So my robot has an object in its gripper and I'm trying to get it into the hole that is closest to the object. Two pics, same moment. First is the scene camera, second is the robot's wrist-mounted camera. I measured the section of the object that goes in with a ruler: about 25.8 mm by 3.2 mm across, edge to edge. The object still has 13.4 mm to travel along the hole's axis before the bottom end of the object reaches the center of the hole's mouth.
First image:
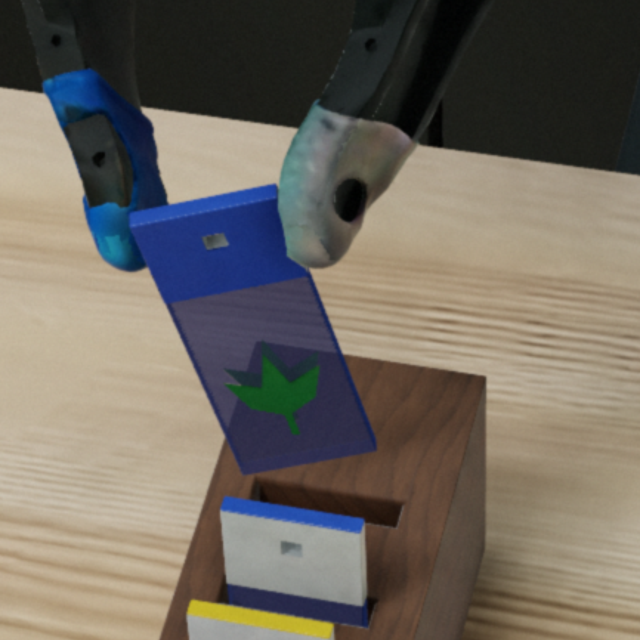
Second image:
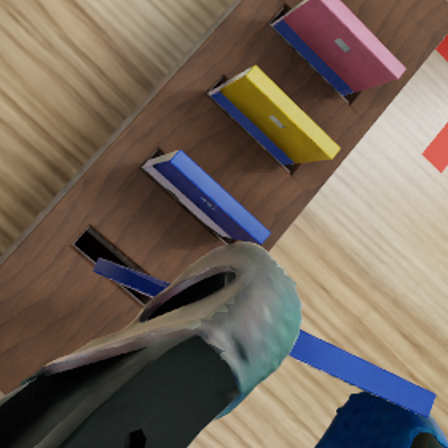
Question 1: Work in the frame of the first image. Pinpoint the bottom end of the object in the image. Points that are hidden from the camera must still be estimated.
(309, 457)
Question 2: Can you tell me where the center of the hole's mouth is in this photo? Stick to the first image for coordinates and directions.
(327, 502)
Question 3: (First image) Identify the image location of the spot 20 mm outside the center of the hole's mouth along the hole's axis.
(323, 434)
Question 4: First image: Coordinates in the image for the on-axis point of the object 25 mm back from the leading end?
(276, 379)
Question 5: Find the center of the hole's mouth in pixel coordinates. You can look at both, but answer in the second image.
(127, 275)
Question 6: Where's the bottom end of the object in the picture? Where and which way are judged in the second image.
(147, 287)
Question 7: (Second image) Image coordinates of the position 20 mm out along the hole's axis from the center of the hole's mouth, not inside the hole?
(139, 285)
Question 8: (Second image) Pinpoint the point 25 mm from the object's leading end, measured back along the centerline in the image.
(195, 307)
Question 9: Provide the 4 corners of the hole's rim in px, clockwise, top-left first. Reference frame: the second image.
(89, 224), (181, 304), (163, 325), (70, 245)
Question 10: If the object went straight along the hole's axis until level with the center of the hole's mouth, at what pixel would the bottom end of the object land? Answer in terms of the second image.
(138, 281)
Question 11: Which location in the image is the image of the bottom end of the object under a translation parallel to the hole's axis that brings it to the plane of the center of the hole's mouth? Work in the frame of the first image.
(311, 502)
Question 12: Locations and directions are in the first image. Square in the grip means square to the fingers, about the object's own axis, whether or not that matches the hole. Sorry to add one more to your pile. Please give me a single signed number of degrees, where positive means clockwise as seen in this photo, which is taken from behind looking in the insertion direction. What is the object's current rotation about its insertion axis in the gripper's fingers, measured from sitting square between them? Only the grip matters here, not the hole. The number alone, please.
-15
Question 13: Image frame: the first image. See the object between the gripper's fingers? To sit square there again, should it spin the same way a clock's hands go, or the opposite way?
It should spin the same way as a clock's hands, by 15°.
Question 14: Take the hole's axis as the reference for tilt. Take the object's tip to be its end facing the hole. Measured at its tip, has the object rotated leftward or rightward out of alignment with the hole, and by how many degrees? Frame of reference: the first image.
Rightward, 12°
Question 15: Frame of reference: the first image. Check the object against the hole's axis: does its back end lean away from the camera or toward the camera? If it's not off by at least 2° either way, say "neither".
toward
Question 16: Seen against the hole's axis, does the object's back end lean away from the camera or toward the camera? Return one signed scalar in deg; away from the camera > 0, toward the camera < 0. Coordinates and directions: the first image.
-3
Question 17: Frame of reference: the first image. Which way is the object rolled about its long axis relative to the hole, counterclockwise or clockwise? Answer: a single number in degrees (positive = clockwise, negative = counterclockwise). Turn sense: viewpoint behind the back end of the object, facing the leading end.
-16
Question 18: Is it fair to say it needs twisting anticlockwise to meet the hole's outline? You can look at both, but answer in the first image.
No
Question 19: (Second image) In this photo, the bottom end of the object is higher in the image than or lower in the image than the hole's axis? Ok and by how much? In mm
lower, 1.4 mm
